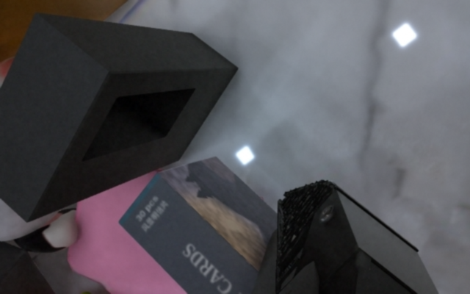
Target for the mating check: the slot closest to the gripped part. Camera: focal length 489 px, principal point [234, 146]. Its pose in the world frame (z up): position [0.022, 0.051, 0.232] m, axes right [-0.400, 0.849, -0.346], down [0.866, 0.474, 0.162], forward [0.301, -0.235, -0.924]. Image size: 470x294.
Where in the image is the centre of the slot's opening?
[145, 120]
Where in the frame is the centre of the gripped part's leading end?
[172, 184]
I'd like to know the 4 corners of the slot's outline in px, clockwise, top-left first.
[117, 96], [196, 87], [165, 136], [80, 161]
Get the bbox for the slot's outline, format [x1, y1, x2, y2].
[80, 87, 196, 161]
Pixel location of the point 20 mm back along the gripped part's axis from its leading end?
[209, 220]
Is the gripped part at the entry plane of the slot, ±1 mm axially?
no
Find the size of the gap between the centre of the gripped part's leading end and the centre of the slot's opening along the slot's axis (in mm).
23
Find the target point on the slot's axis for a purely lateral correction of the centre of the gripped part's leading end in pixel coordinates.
[190, 157]
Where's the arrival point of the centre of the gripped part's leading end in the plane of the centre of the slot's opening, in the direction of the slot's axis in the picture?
[128, 147]
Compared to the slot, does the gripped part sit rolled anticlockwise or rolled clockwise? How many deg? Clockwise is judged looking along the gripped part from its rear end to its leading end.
5.4° clockwise
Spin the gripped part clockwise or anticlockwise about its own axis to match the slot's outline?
anticlockwise
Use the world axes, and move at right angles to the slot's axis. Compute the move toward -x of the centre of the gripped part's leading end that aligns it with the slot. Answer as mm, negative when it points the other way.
13
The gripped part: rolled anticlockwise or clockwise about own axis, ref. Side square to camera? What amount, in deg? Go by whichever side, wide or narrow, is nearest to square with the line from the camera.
23.4° anticlockwise
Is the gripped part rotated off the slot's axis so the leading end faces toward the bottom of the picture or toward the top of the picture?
up
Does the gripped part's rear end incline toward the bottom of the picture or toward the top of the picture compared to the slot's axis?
down
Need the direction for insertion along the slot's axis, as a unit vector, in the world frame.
[-0.17, -0.99, 0.00]
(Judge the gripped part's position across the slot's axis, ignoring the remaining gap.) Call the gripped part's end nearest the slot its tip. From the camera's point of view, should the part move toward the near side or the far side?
Toward the near side.
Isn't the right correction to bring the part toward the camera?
Yes
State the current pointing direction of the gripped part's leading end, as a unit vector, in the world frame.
[-0.23, -0.97, -0.02]
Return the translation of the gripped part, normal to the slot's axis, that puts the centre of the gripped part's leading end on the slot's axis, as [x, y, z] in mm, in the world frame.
[-13.0, 2.2, -1.2]
